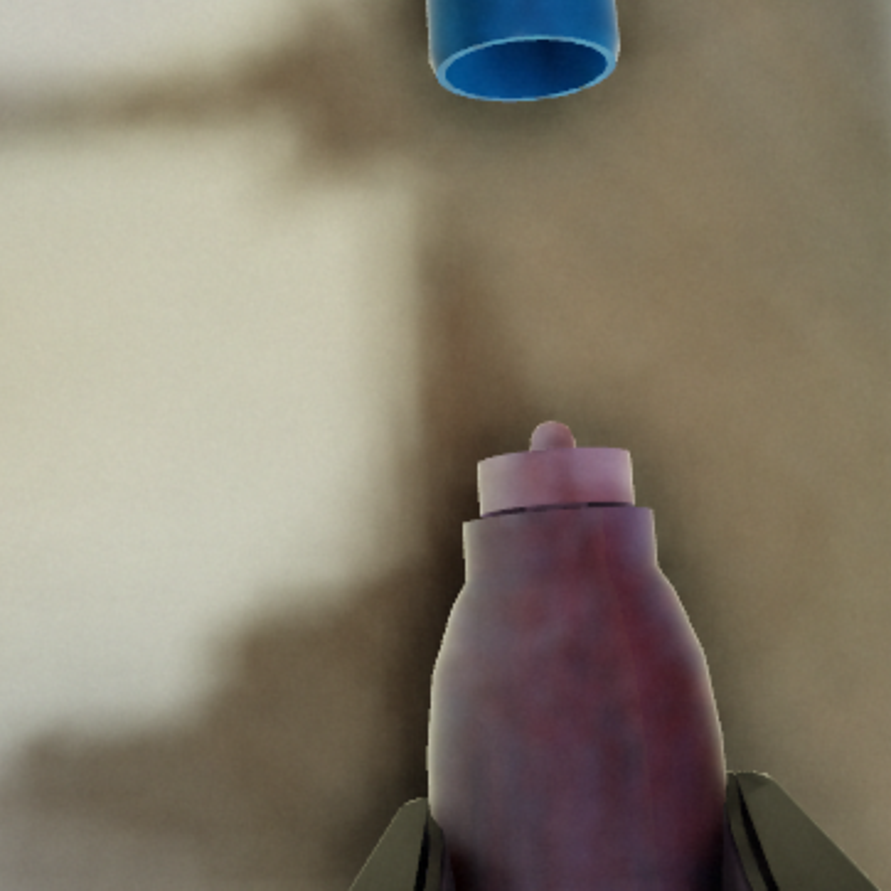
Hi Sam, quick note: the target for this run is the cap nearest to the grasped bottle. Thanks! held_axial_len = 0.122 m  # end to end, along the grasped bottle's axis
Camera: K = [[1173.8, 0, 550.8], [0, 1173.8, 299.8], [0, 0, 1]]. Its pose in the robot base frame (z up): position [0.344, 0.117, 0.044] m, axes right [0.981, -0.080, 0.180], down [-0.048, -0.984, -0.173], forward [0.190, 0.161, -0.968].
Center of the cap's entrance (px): x=526, y=70
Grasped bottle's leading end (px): x=550, y=421
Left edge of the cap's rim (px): x=445, y=77
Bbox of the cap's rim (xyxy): [445, 39, 606, 98]
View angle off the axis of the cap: 70 degrees
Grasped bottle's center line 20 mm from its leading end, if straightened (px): x=570, y=667
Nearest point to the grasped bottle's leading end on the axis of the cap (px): x=554, y=419
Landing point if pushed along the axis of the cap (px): x=523, y=77

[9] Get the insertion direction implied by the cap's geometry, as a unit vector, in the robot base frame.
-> [0.00, 1.00, 0.00]

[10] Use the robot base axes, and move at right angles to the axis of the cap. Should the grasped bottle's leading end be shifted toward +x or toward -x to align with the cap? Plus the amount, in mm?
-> 0.0 mm

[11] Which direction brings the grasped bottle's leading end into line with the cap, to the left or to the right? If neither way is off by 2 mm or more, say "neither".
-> neither

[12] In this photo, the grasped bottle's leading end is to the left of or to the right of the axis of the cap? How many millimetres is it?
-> Left, 0.3 mm

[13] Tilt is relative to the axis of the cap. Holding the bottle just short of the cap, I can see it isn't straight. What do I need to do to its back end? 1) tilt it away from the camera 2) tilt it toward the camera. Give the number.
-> 1

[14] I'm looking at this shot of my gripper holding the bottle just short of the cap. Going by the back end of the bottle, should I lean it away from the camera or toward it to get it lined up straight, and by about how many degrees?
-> Away from the camera, 6°

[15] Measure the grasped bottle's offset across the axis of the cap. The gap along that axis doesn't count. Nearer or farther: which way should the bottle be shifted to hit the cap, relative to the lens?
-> Nearer

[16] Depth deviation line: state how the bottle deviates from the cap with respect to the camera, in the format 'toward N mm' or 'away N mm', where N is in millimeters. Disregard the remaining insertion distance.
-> away 1.7 mm

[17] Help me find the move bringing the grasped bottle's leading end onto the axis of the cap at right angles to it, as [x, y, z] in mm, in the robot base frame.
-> [0.0, 0.0, 1.7]

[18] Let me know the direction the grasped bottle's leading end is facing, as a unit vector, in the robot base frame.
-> [0.02, 1.00, -0.10]
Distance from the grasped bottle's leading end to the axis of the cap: 1.7 mm
